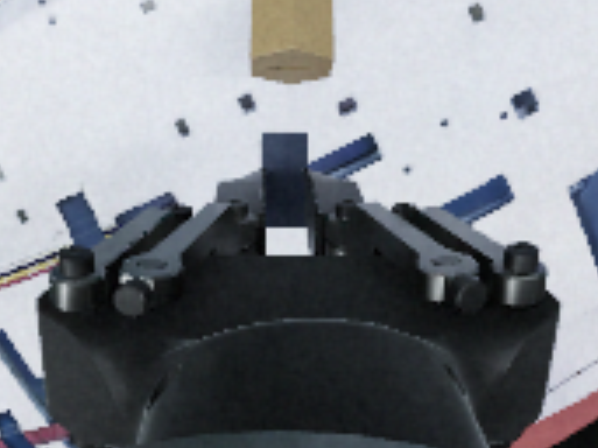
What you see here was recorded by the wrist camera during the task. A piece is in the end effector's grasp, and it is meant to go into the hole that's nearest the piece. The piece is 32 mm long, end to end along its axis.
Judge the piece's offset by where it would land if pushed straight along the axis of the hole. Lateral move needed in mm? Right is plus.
2.2 mm

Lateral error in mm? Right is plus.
-2.2 mm

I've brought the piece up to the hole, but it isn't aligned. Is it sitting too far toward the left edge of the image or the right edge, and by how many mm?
The left edge, 2.2 mm
